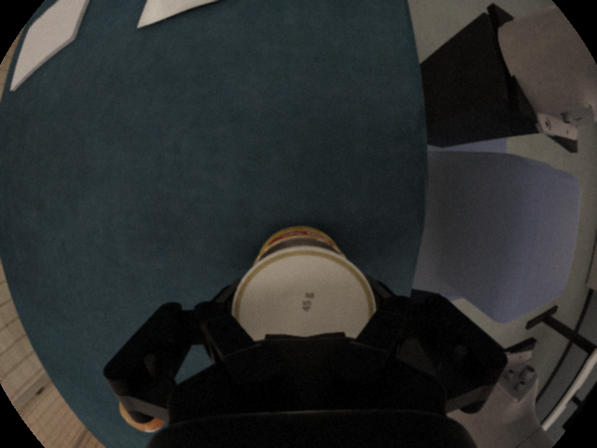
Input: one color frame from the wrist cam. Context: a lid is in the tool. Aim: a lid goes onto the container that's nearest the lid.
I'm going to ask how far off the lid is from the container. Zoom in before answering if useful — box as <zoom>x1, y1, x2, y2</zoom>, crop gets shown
<zoom>180, 170, 380, 370</zoom>
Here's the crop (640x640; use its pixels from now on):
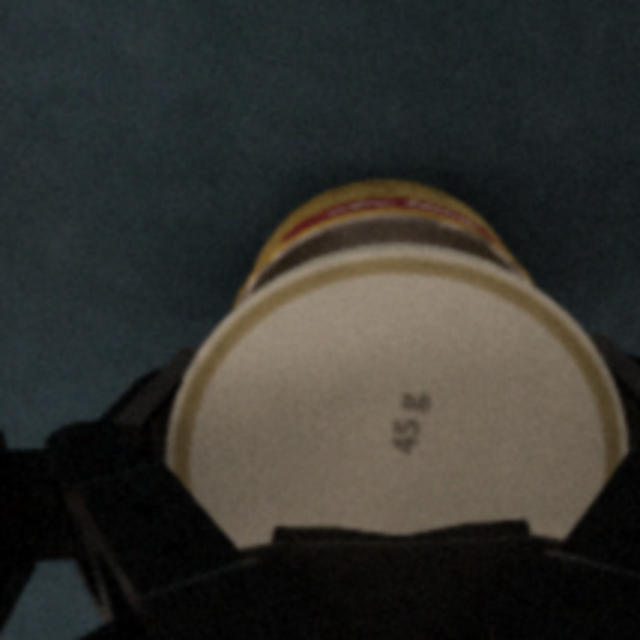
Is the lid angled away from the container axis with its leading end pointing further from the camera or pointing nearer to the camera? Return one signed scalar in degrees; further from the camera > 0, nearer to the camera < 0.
+11
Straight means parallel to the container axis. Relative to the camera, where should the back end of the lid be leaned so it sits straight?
Away from the camera
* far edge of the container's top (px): (402, 513)
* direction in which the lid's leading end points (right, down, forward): [0.00, 0.02, 1.00]
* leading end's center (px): (397, 463)
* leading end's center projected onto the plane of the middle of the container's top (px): (389, 377)
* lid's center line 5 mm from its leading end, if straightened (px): (399, 479)
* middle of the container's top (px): (389, 376)
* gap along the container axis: 34.2 mm
